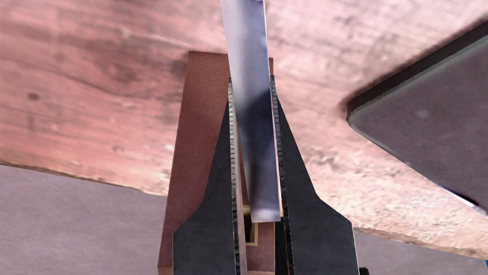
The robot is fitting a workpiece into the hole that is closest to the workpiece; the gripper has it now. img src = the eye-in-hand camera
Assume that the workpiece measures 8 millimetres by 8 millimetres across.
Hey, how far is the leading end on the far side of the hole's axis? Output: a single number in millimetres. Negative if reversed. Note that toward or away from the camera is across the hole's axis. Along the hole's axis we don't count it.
+2

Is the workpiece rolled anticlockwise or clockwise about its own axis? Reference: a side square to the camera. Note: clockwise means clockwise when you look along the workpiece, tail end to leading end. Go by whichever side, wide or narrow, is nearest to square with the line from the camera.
Clockwise

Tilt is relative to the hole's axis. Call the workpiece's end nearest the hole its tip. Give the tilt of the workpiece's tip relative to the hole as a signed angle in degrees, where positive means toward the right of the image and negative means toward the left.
+12°

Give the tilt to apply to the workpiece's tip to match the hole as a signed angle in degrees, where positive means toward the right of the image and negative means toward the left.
-12°

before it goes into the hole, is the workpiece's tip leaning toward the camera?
yes

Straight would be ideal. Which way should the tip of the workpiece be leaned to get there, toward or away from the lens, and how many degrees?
Away from the lens, 8°

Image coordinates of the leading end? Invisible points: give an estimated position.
[266, 210]

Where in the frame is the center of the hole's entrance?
[235, 224]

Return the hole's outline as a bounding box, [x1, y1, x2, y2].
[215, 205, 255, 243]

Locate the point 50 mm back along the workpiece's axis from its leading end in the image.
[249, 60]

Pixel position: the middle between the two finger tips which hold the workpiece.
[251, 73]

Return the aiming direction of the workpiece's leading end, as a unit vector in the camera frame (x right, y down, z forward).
[0.10, 0.74, 0.67]

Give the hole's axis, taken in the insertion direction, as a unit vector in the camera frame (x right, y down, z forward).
[-0.09, 0.61, 0.79]

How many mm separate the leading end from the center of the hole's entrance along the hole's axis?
8 mm

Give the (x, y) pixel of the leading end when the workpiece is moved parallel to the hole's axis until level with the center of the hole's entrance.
[262, 223]
